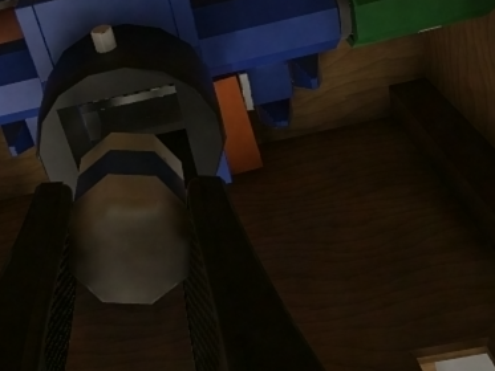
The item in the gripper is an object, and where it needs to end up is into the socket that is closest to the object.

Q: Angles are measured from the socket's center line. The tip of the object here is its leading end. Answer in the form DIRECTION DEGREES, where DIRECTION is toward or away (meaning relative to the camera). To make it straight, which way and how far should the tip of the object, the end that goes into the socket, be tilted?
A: toward 8.1
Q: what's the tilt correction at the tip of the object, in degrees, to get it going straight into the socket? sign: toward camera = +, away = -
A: +8.1°
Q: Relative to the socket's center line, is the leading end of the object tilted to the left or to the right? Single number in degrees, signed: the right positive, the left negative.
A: +0.4
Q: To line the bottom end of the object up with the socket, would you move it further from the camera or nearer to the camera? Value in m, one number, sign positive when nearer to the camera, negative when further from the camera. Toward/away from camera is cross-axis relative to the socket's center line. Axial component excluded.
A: 0.000
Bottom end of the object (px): [130, 173]
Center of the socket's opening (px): [130, 149]
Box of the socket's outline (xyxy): [55, 82, 201, 209]
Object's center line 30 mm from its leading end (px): [129, 259]
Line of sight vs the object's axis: 29.3°
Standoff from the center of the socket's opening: 0.009 m
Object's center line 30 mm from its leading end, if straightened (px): [130, 278]
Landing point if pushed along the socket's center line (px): [130, 150]
